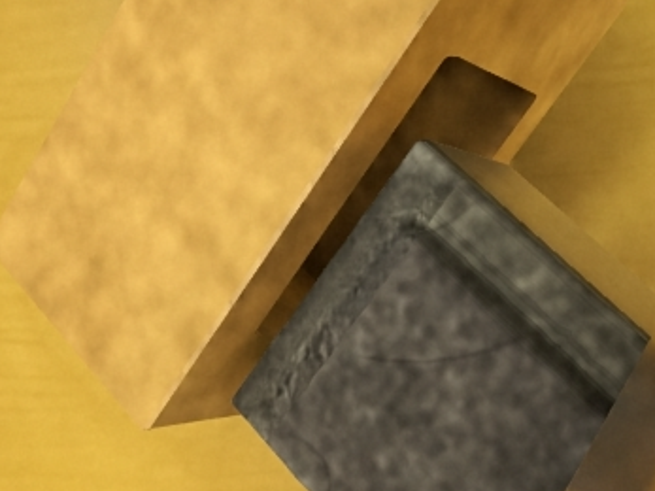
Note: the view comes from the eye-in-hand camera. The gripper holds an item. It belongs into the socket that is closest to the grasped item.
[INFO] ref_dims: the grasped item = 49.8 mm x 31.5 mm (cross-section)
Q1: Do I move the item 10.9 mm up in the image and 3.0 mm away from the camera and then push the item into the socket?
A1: Yes. It's already straight, so go ahead.
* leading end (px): x=369, y=277
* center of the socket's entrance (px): x=400, y=211
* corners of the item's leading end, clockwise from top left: x=415, y=132, x=505, y=161, x=335, y=387, x=222, y=402
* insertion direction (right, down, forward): [-0.68, -0.65, 0.35]
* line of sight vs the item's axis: 66°
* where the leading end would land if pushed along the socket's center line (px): x=347, y=255
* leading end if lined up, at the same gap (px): x=423, y=231
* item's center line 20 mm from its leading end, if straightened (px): x=458, y=363
